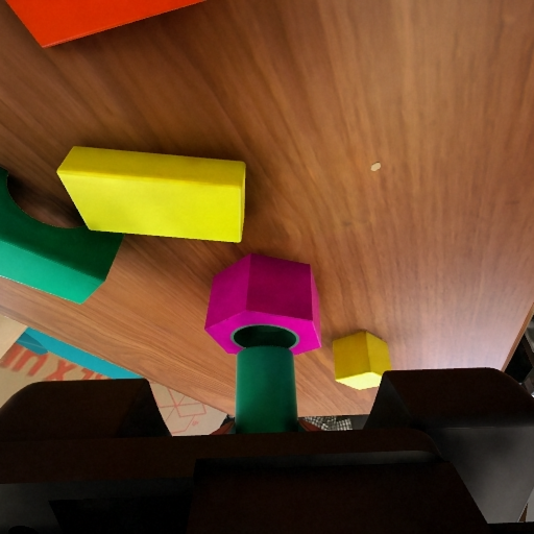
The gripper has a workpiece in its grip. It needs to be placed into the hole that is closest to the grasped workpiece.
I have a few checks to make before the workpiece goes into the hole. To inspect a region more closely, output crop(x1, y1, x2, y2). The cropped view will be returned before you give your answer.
crop(180, 300, 330, 450)
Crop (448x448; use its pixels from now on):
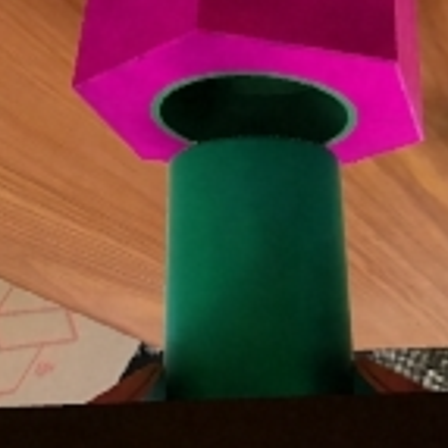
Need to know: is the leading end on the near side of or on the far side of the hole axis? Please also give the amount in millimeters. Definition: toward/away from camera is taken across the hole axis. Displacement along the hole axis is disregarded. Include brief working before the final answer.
Leading end at (254, 160), hole at (253, 117)
Gap along the axis ≈ 4.2 mm
Pushed straight in, it lands at (255, 137)
Its miss has a component of 20.6 px to the far side
Scale that way ≈ 2.27 px/mm
Offset = 20.6 / 2.27 = 9.1 mm
Answer: far side, 9.1 mm
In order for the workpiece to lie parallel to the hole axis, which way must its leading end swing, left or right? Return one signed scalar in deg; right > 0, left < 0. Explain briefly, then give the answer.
Leading end at (254, 160)
30 mm back along its center line: (257, 349)
If it were straight, that would be at (245, 347)
The difference has a component of 12.4 px right
At about 6.36 px/mm, that's 12.4 / 6.36 = 1.9 mm
Its tail end leans asin(1.9 / 30) = 4° that way, so its leading end points left
Answer: 4
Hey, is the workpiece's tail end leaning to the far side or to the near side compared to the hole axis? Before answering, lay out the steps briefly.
If it were straight, the workpiece would be seen about 69° from end-on
It's seen about 74° from end-on
Its tail end leans 74 - 69 = 5° to the far side, so its leading end points to the near side
Answer: far side
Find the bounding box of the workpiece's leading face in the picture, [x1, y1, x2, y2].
[169, 134, 339, 183]
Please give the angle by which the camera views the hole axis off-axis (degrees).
67°
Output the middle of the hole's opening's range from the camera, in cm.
16.5 cm
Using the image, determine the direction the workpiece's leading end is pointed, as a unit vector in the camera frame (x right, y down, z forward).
[-0.02, -0.85, 0.52]
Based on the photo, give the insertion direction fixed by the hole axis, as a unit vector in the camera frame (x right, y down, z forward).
[0.04, -0.81, 0.59]
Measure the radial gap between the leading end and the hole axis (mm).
9.1 mm
